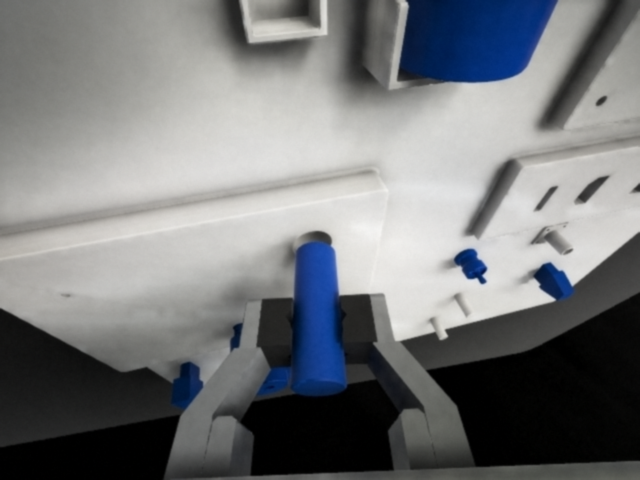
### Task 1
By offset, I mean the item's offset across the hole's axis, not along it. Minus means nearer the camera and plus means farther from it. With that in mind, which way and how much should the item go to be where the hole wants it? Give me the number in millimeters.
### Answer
+3.3 mm
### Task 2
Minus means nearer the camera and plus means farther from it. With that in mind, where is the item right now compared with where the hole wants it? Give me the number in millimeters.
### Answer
-3.3 mm
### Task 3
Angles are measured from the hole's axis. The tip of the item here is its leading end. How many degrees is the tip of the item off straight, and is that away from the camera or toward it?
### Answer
3°, away from the camera
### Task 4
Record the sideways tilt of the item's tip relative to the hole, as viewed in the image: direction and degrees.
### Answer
Right, 11°
